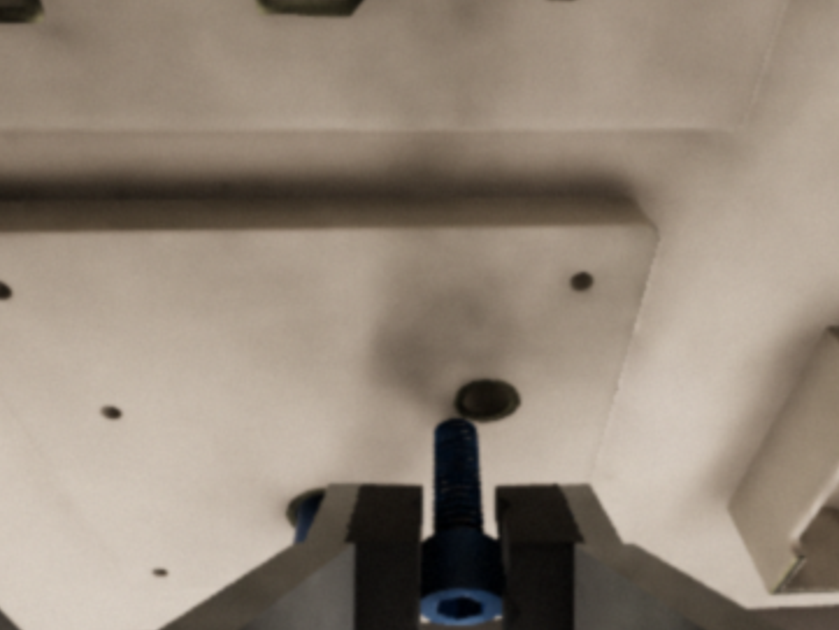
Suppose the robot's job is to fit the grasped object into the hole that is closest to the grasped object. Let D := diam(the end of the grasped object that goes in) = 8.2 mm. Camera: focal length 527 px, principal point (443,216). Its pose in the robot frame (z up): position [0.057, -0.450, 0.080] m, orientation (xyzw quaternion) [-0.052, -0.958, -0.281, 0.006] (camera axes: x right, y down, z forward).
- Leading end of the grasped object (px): (455,431)
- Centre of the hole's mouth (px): (486,401)
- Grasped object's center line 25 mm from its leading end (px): (460,584)
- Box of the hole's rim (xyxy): [462, 385, 510, 416]
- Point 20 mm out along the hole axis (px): (500,508)
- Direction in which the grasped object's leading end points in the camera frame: [-0.01, -0.56, 0.83]
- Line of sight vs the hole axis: 52 deg
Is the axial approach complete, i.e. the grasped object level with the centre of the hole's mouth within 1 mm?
No
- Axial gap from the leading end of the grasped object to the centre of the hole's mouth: 3 mm
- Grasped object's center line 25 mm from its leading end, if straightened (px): (465,582)
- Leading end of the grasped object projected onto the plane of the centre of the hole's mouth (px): (454,416)
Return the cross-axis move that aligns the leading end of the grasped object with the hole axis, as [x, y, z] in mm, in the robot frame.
[-6.3, -3.6, 0.0]
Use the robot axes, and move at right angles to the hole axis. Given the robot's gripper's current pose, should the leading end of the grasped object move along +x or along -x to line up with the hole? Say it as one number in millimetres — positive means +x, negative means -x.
-6
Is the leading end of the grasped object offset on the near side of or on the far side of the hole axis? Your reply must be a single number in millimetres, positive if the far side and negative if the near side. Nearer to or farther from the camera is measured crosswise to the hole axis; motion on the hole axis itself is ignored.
4
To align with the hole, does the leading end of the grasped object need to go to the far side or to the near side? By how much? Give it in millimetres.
Near side, 4 mm
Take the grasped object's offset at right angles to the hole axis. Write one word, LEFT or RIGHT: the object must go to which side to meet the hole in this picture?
RIGHT
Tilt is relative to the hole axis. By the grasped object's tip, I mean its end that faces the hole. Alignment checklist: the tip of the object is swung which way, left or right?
right
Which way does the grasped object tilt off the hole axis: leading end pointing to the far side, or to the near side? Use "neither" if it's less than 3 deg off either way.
neither
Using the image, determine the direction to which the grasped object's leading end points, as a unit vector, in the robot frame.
[-0.03, -0.02, -1.00]
